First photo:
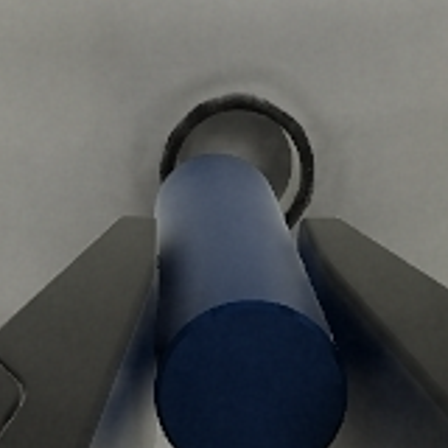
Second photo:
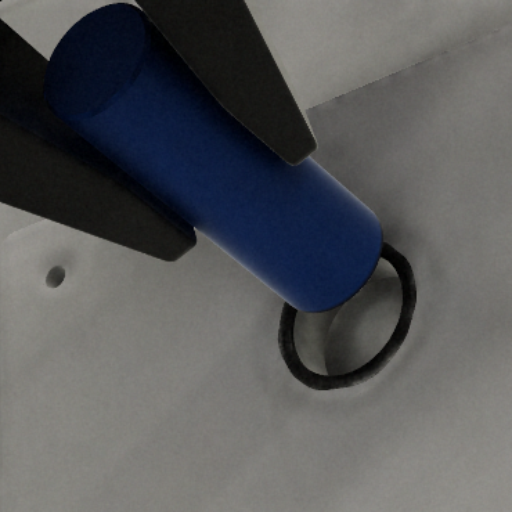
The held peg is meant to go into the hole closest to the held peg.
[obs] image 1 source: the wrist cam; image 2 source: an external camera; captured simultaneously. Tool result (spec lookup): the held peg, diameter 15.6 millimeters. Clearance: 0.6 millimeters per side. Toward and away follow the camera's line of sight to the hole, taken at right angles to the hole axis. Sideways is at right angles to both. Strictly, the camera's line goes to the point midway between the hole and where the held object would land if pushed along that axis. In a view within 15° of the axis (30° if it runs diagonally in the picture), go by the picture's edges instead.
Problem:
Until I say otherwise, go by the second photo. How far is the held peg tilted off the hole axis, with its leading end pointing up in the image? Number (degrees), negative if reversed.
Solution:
-3

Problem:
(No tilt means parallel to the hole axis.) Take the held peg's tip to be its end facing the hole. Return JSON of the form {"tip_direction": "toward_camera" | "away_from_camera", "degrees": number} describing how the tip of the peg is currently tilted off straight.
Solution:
{"tip_direction": "toward_camera", "degrees": 4}

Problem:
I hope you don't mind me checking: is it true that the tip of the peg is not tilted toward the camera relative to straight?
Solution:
No

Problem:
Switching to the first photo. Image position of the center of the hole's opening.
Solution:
[238, 173]

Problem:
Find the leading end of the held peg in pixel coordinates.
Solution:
[215, 211]

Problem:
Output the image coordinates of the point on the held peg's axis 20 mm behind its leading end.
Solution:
[226, 267]

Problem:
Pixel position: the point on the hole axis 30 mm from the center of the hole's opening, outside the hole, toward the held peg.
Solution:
[268, 227]

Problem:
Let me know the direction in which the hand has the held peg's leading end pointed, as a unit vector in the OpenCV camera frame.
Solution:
[0.01, -0.11, 0.99]

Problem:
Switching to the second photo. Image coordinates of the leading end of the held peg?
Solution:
[333, 259]

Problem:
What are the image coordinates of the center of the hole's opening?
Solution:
[345, 313]

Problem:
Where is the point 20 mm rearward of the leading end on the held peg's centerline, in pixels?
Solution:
[241, 182]

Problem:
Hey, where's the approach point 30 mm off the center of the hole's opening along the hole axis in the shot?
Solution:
[207, 215]

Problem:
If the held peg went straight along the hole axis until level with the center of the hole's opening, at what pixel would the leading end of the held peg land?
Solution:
[354, 275]

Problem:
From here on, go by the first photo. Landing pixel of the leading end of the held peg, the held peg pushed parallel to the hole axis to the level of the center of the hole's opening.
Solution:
[212, 203]

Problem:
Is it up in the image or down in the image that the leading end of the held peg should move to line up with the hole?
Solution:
up

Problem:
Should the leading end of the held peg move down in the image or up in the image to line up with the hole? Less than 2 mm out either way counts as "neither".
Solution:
up

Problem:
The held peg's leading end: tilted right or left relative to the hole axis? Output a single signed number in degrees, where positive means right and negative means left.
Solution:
1
